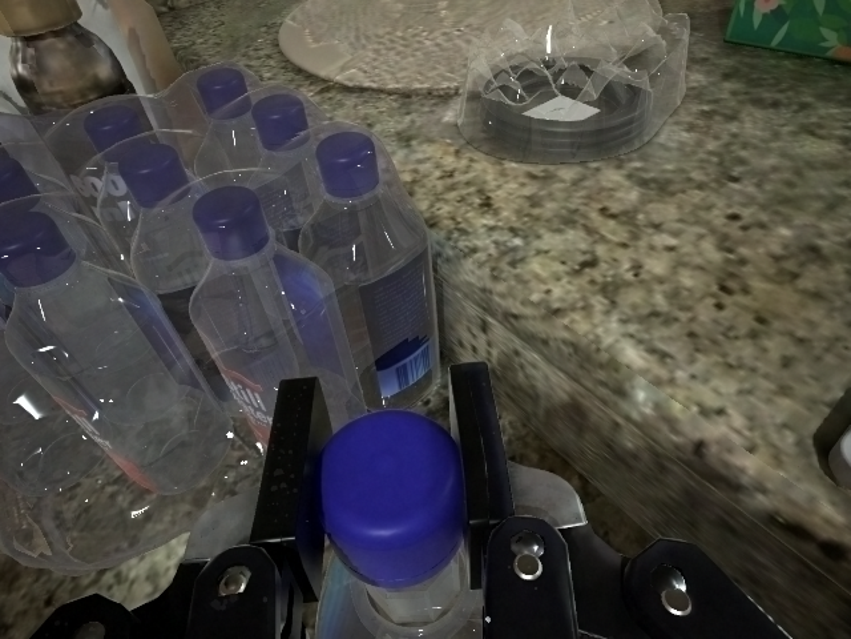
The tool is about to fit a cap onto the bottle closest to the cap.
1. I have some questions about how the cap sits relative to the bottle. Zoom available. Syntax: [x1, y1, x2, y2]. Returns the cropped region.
[240, 399, 480, 639]
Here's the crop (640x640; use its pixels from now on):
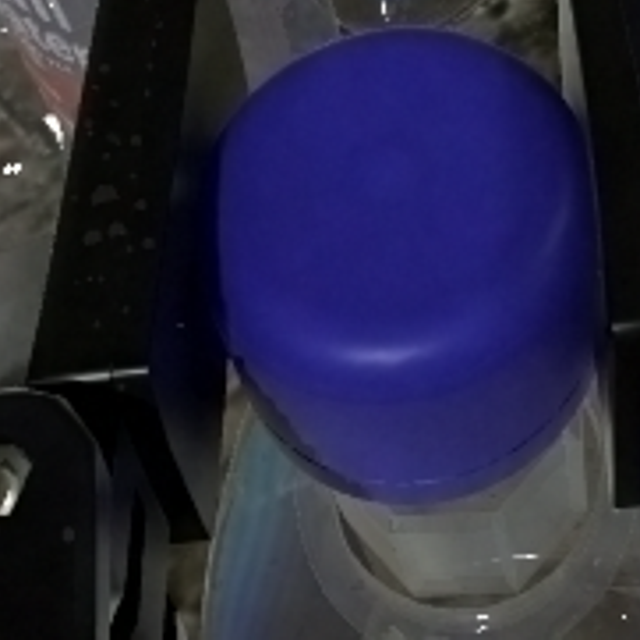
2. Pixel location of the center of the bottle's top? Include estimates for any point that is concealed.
x=446, y=389
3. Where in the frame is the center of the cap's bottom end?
x=421, y=314
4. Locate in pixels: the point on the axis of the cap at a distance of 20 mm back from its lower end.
x=390, y=176
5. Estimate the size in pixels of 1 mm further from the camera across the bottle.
11.8
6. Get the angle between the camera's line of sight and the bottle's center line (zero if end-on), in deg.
22°
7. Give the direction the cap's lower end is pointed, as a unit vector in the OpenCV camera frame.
[0.08, 0.73, 0.68]
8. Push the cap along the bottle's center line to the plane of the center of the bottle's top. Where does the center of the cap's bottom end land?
x=436, y=373
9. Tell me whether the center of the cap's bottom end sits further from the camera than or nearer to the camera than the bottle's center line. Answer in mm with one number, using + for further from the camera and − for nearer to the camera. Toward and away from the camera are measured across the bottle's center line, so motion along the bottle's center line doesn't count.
1.5
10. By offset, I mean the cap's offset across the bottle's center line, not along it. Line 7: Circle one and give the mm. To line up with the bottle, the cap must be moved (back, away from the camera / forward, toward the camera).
Forward, toward the camera, 1.5 mm
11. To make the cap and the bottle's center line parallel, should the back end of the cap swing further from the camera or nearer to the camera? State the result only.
nearer
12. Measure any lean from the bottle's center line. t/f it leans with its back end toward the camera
false
